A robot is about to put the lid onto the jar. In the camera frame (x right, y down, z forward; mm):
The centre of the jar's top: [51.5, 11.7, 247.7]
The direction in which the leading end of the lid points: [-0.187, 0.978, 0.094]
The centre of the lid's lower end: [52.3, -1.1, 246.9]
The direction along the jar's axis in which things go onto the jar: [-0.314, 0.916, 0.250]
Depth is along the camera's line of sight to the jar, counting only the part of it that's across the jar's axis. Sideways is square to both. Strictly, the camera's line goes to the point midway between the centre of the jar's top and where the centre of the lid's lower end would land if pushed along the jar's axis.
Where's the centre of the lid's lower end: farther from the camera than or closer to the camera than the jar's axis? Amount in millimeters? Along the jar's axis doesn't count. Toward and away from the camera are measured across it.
Farther, 2 mm
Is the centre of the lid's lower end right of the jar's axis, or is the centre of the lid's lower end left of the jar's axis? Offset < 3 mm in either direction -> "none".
Left
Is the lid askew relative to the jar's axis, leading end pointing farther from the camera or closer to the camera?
Closer
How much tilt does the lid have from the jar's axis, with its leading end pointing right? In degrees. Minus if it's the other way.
+10
